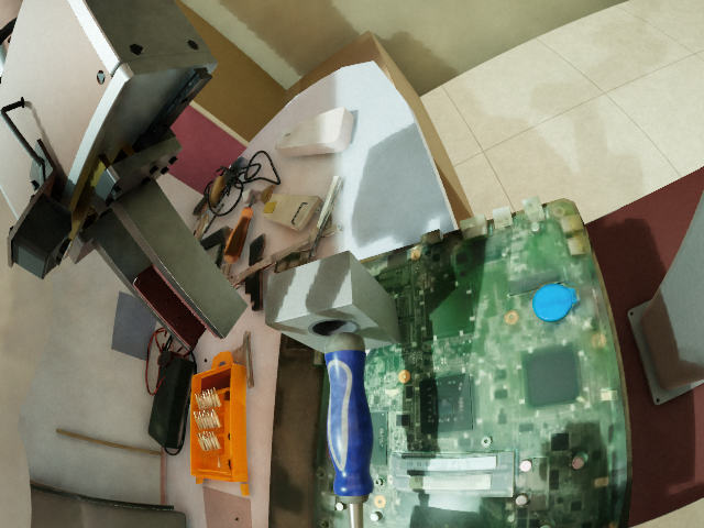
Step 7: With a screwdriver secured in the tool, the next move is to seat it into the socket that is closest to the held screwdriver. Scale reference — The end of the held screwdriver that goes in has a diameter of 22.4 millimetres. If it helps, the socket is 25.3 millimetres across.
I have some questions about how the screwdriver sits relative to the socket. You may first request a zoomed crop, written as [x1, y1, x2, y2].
[230, 260, 460, 490]
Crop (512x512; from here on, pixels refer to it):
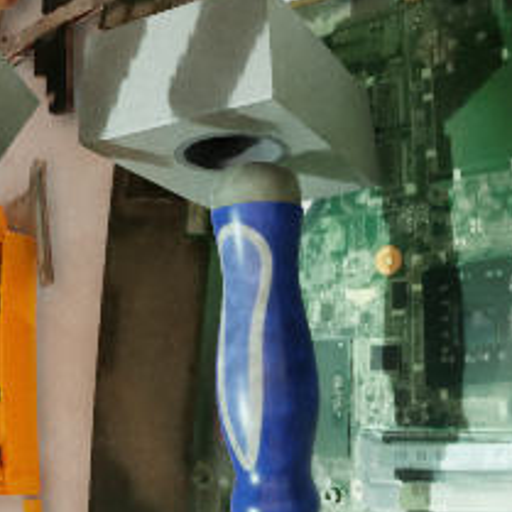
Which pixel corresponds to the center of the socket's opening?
(232, 154)
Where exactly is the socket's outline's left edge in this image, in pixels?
(183, 155)
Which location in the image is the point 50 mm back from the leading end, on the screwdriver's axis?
(266, 363)
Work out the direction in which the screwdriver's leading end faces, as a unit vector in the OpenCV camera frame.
[-0.06, -0.88, 0.47]
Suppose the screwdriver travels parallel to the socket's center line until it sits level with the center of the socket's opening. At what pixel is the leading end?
(254, 150)
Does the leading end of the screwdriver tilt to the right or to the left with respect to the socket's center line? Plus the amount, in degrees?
left, 1°
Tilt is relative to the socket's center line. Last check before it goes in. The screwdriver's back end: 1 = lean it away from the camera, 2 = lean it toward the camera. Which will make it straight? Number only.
2
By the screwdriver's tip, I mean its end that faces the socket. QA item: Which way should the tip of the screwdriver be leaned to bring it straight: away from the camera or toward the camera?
The tip should be leaned 4° away from the camera.
